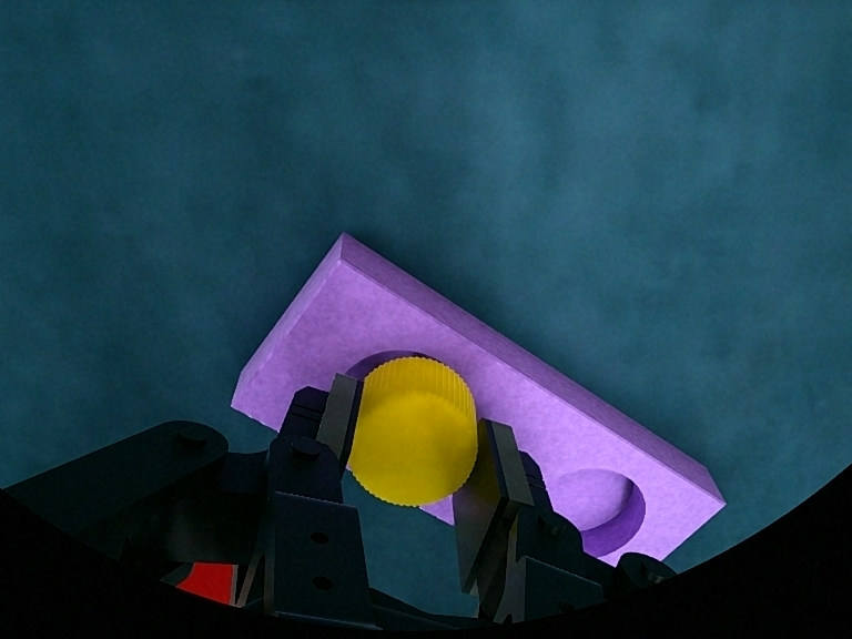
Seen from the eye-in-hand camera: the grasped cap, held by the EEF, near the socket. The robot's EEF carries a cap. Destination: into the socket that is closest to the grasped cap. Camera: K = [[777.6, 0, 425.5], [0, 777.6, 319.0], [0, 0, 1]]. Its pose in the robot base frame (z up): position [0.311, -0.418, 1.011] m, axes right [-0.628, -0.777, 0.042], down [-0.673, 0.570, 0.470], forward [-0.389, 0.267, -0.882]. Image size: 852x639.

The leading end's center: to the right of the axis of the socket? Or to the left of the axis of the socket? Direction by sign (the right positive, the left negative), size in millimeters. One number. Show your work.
Leading end at (413, 412), socket at (399, 407)
Gap along the axis ≈ 3.1 mm
Pushed straight in, it lands at (413, 405)
Its miss has a component of 14.5 px to the right
Scale that way ≈ 4.11 px/mm
Offset = 14.5 / 4.11 = 3.5 mm
Answer: 3.5

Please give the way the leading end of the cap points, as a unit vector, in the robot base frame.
[-0.15, 0.04, -0.99]

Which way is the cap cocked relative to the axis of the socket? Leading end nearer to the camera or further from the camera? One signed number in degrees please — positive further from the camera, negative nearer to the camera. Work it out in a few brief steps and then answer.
If it were straight, the cap would be seen about 35° from end-on
It's seen about 27° from end-on
Its tail end leans 35 - 27 = 8° nearer to the camera, so its leading end points further from the camera
Answer: 8

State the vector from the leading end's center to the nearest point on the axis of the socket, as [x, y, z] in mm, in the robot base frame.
[1.8, 3.1, 0.0]

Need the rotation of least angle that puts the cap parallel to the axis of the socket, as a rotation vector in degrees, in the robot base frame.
[-2, -8, 0]

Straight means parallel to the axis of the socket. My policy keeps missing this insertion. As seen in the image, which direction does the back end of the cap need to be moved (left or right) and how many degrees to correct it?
Right, 3 degrees

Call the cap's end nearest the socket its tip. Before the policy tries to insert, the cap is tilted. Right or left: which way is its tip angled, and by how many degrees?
Right, 3 degrees

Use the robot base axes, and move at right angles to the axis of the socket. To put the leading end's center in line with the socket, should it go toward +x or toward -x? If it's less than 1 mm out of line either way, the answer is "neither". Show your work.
Move to the right ≈ -3.5 mm, along [-0.62, -0.79, 0.00]
Move further from the camera ≈ 0.5 mm, along [-0.79, 0.62, 0.00]
x: -3.5 × -0.62 + 0.5 × -0.79 = 1.8 mm
Answer: +x
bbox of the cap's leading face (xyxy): [352, 356, 475, 466]
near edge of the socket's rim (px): (396, 350)
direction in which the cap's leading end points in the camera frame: [0.02, -0.34, 0.94]
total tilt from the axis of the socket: 9°
